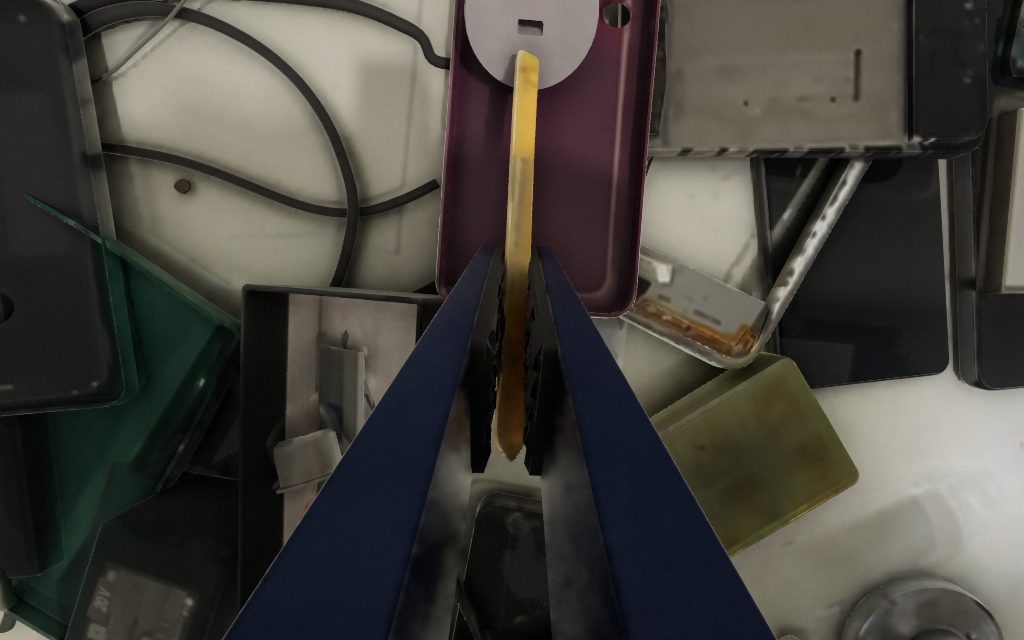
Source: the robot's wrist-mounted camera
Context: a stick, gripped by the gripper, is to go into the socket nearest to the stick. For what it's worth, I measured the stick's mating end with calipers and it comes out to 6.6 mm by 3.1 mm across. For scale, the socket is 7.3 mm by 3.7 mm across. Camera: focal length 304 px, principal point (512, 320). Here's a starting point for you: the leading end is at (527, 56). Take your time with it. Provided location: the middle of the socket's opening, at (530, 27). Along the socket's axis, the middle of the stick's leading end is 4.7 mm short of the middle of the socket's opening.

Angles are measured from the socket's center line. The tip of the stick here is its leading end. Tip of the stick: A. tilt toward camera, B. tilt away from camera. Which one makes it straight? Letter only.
B
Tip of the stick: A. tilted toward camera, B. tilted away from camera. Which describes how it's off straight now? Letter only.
A
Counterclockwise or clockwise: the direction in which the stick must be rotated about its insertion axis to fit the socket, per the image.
counterclockwise
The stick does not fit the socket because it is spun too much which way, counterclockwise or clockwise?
clockwise
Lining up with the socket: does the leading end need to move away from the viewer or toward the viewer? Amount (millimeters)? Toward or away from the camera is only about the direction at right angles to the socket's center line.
4 mm toward
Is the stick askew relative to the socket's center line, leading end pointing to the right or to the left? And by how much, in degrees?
1 degree left
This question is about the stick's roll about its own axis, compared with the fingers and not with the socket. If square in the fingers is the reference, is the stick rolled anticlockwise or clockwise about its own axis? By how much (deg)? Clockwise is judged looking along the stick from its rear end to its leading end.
19 degrees clockwise
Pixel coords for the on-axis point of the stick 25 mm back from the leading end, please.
(523, 129)
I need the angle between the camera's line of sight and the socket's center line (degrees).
33
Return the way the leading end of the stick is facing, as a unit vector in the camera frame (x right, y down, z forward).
[0.05, -0.98, 0.20]
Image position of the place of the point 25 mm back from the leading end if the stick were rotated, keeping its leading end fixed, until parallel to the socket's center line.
(521, 127)
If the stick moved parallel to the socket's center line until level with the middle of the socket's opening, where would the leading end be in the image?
(528, 44)
